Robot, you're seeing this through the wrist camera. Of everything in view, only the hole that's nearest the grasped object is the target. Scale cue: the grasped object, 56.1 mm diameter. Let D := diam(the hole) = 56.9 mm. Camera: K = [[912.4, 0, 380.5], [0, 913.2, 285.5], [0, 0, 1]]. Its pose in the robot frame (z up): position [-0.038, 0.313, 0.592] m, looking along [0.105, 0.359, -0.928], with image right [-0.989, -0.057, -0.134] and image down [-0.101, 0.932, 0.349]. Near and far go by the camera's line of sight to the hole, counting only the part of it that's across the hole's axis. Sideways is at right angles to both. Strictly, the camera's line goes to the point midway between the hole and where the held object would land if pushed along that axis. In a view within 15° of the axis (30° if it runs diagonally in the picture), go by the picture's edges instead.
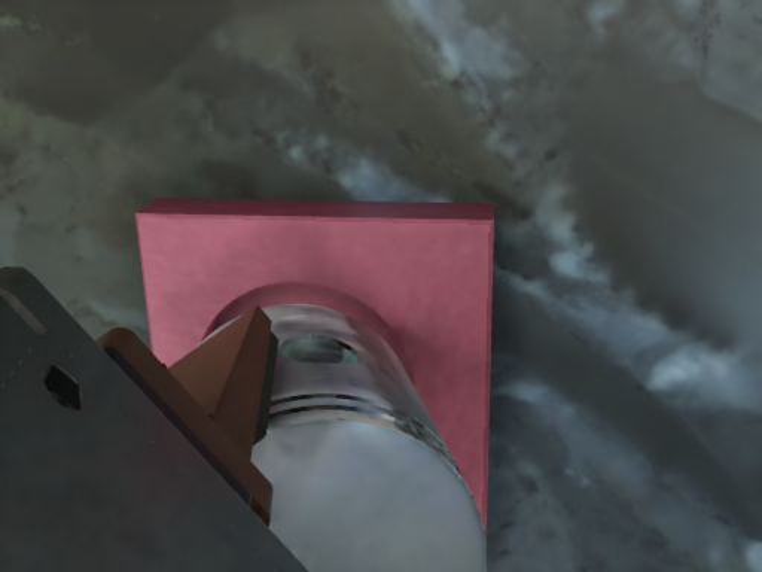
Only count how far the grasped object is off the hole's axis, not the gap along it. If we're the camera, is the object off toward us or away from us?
toward us

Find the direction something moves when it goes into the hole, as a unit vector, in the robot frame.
[0.00, 0.00, -1.00]

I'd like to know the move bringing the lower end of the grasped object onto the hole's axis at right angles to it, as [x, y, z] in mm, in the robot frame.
[3.0, 4.4, 0.0]

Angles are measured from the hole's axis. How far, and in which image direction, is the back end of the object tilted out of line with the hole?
14° to the right

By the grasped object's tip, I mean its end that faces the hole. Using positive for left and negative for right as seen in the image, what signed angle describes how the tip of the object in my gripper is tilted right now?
14°

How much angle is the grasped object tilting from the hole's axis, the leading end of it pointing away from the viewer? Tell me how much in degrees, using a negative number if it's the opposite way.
+12
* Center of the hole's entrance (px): (303, 386)
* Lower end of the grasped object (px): (292, 422)
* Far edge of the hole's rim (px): (264, 471)
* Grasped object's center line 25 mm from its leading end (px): (302, 473)
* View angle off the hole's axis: 30°
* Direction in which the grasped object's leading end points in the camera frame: [-0.17, -0.27, 0.95]
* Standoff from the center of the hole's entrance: 26.4 mm
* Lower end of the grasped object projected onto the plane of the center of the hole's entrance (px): (315, 371)
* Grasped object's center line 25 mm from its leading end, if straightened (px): (264, 483)
